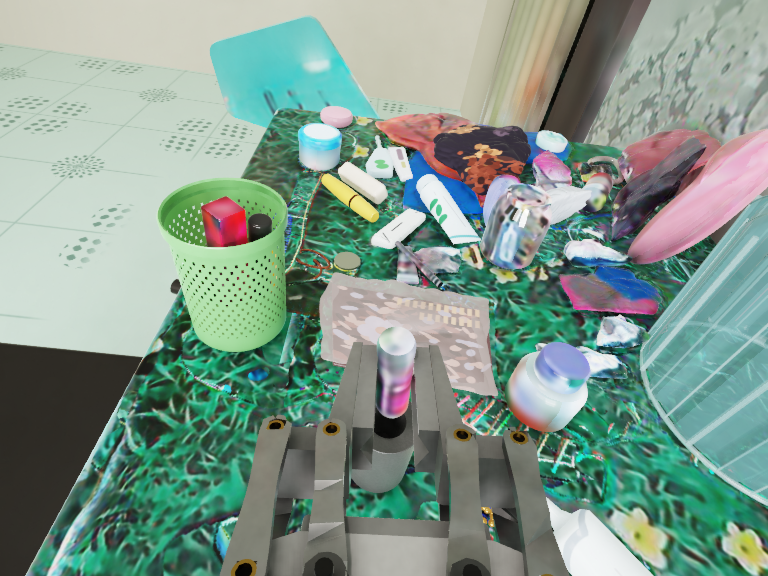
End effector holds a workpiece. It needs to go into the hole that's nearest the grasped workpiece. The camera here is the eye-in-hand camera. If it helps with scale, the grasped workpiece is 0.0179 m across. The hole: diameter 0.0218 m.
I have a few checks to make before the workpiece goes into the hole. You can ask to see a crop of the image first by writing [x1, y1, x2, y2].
[280, 310, 450, 480]
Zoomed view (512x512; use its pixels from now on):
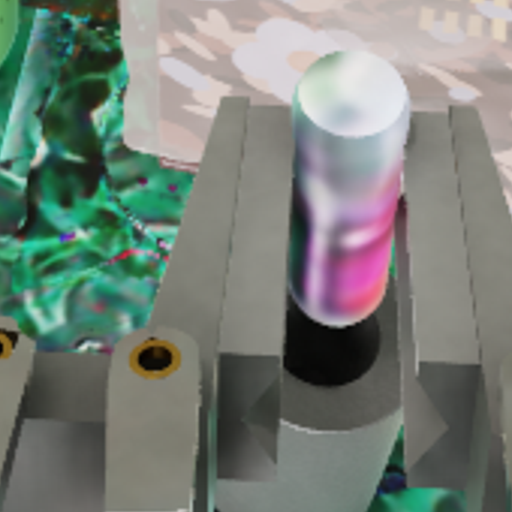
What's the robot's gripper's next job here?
Swing the workpiece's back end 5.1 degrees right and 3.7 degrees farther from the camera, pivoting on its lower end. Then slide it straight in.
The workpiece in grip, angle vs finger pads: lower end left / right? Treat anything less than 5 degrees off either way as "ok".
ok
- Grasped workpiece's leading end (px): (336, 285)
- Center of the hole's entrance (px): (325, 333)
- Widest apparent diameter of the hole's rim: 114 px
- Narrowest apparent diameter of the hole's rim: 102 px
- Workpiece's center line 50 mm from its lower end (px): (349, 127)
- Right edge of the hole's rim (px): (379, 349)
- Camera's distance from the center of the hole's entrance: 25.9 cm
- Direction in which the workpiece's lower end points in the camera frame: [-0.03, 0.69, 0.72]
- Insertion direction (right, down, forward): [-0.13, 0.71, 0.69]
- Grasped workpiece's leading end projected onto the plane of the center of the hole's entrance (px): (323, 335)
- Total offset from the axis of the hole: 0.5 mm
